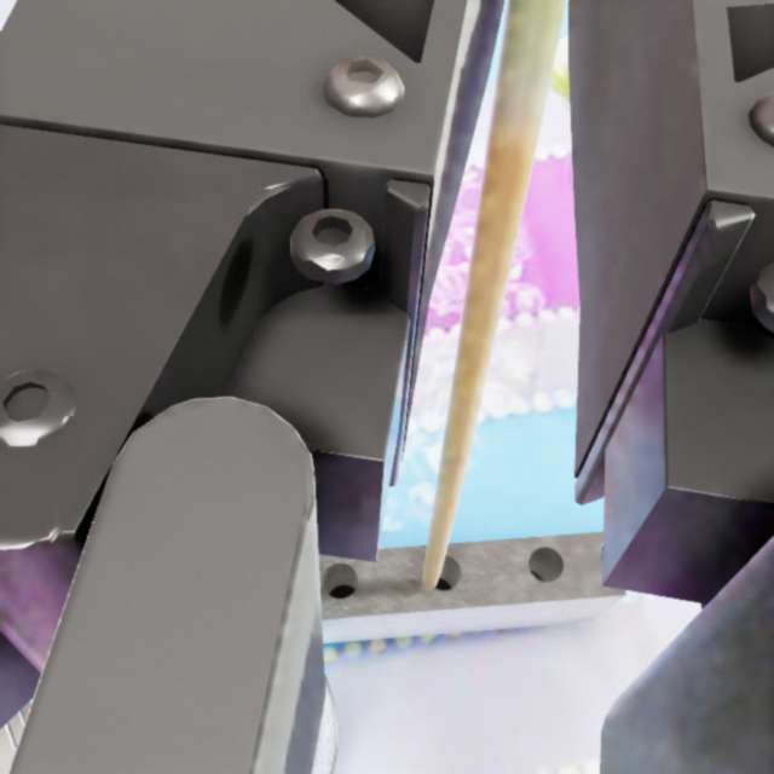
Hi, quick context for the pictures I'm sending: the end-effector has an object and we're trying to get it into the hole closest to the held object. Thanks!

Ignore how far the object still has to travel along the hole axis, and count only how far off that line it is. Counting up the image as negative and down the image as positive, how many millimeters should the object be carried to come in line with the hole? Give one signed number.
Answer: -4 mm

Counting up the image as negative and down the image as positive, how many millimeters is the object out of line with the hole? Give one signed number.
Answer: +4 mm

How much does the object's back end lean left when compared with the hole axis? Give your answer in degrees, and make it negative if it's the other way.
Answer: 0

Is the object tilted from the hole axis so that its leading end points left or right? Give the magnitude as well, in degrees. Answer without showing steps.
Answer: 0°

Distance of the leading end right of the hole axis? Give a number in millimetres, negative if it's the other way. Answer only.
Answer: -4

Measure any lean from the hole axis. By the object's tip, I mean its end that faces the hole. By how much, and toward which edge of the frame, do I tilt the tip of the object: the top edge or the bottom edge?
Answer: 7° toward the top edge

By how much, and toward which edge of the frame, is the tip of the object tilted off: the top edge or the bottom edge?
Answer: 7° toward the bottom edge

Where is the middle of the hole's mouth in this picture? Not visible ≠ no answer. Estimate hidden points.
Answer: (443, 572)

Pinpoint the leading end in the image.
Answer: (429, 584)

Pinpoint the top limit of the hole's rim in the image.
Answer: (443, 555)

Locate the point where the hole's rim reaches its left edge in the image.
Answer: (425, 572)

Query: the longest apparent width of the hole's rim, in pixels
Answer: 36 px

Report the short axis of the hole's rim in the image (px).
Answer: 35 px

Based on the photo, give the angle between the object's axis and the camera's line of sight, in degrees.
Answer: 19°

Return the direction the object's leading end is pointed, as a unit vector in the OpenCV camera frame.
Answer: [-0.02, 0.51, 0.86]

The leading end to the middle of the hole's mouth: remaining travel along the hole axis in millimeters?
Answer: Can't tell exactly when looking along the axis: about 0 to 23 mm. A look from the side would help.

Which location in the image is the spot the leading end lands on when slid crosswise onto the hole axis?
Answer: (443, 571)

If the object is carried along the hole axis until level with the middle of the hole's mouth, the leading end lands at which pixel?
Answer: (429, 585)

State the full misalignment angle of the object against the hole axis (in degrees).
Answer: 7°
